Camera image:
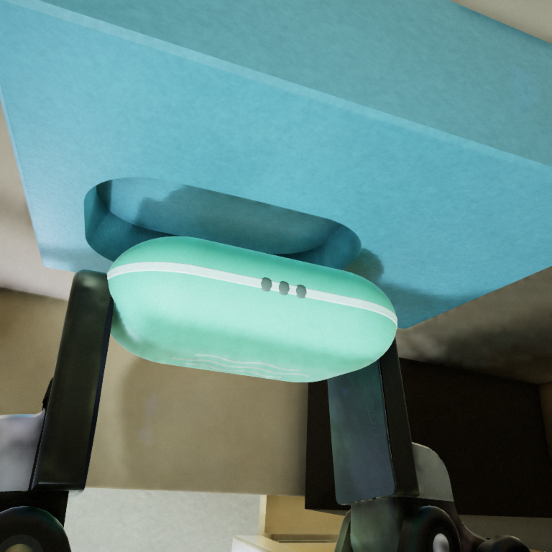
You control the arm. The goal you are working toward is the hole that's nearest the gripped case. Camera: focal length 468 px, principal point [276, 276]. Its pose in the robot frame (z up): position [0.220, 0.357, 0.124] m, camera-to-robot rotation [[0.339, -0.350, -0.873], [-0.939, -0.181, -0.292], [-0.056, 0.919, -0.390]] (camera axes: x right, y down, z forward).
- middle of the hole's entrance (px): [222, 248]
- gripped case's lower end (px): [252, 274]
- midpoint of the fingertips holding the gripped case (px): [244, 296]
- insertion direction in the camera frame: [0.06, -0.92, 0.39]
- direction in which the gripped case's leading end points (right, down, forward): [0.08, -0.93, 0.37]
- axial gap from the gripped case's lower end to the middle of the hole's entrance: 7 mm
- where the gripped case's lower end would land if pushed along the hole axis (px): [254, 245]
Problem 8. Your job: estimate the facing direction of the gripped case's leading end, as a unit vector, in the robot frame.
[0.03, -0.02, -1.00]
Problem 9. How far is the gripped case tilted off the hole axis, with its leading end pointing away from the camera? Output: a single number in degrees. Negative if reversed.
-1.5
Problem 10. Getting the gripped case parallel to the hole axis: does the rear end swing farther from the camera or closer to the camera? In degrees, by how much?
closer, 1.5°
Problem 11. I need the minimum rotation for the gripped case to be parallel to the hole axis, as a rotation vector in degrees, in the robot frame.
[1, 2, 0]
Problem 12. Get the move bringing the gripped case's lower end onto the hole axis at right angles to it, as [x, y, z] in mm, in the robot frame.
[-4.8, 6.7, 0.0]
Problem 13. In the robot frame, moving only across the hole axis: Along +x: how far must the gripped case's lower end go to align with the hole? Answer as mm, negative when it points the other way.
-5
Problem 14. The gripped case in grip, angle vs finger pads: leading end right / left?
right
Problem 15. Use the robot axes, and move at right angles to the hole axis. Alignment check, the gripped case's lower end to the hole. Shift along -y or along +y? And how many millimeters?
+y, 7 mm
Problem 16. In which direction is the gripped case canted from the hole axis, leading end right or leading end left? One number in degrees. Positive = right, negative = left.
1.4
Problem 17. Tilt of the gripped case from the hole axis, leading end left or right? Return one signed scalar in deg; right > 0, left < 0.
1.4
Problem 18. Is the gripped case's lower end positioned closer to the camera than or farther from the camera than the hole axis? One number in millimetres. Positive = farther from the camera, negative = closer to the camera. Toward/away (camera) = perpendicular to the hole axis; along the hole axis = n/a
-3
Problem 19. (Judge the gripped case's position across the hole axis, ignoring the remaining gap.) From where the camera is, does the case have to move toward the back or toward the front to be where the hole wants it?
back
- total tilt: 2.0°
